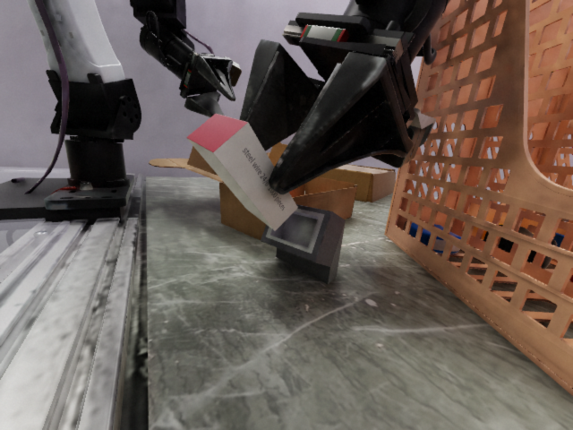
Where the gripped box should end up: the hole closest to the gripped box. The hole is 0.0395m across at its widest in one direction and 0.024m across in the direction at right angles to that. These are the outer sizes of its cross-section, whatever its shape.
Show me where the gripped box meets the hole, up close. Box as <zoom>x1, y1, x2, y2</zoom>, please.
<zoom>100, 60, 370, 330</zoom>
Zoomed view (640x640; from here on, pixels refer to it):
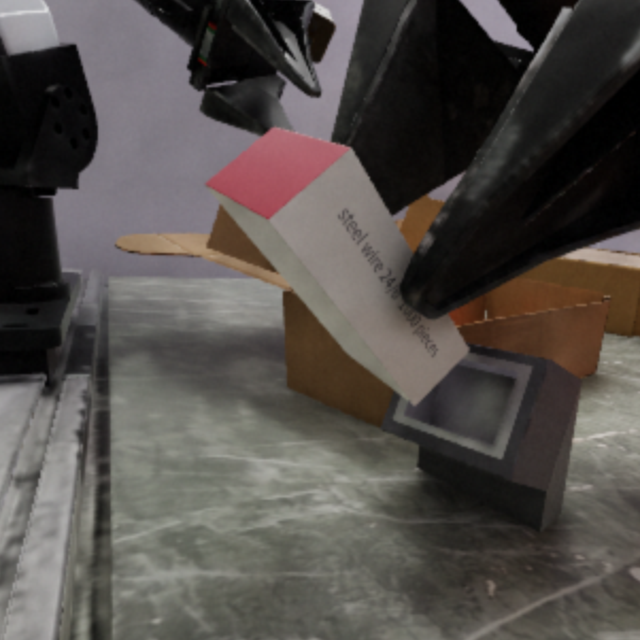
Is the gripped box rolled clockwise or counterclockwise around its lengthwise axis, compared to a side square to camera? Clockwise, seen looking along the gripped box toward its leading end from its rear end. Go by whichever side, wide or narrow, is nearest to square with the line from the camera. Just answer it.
Counterclockwise
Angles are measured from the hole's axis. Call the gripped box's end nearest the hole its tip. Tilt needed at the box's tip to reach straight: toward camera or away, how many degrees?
Toward, 2.2°
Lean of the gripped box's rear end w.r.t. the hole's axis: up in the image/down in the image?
Up
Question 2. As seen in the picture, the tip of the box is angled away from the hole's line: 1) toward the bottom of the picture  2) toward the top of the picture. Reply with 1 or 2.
1
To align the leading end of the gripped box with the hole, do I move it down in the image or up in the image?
Down
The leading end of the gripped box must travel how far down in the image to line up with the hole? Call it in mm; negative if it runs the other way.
+5.4
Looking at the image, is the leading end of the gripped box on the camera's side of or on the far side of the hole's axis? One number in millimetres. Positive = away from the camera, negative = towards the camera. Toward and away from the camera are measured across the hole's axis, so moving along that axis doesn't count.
+9.0
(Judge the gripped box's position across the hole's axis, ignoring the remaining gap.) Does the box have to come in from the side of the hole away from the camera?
Yes
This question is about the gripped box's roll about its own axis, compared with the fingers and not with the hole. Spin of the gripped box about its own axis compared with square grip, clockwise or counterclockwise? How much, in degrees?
1.4° counterclockwise
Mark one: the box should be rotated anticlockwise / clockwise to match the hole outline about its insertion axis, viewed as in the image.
anticlockwise
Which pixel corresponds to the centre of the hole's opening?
(457, 395)
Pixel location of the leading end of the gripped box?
(405, 352)
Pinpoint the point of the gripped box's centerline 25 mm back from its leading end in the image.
(365, 297)
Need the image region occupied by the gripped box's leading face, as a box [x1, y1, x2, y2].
[347, 306, 470, 407]
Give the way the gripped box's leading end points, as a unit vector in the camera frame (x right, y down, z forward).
[0.39, 0.59, 0.71]
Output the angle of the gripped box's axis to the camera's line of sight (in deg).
48.4
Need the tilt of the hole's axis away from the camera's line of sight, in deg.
39.7
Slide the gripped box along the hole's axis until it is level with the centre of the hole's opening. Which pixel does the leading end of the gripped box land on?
(445, 371)
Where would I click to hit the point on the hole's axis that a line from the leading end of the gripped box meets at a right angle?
(416, 377)
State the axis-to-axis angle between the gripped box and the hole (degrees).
20.9
